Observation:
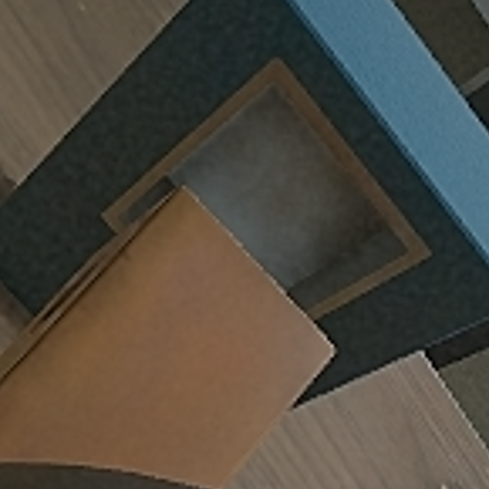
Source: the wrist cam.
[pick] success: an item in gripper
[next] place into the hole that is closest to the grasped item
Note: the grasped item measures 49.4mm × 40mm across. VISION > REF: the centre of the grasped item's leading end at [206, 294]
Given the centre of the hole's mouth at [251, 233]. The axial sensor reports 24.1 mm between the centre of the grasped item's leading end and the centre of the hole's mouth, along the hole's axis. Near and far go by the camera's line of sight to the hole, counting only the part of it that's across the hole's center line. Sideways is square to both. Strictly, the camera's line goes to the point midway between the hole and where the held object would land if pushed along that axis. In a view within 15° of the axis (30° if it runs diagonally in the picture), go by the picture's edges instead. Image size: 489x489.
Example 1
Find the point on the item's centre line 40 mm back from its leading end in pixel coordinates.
[75, 443]
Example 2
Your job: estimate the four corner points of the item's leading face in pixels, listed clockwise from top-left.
[97, 249], [184, 180], [340, 348], [221, 376]
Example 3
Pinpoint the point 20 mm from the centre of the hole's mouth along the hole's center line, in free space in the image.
[212, 283]
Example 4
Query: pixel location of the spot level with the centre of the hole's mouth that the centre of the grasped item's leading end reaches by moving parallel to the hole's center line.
[254, 232]
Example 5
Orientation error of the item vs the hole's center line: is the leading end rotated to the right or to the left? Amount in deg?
right, 3.2°
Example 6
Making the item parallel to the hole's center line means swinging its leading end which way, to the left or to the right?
left
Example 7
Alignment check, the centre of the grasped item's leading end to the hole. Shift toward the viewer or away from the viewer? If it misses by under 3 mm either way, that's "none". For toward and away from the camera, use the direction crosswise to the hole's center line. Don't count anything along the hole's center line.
none
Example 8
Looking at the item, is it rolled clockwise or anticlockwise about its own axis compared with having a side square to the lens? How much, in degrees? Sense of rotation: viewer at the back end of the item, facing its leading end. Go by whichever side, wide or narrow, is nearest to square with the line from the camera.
clockwise, 10.5°
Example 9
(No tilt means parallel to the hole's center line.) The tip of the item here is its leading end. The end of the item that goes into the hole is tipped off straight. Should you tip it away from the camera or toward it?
away
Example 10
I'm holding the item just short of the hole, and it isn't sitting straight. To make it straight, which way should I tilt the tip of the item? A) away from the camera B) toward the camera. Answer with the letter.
A
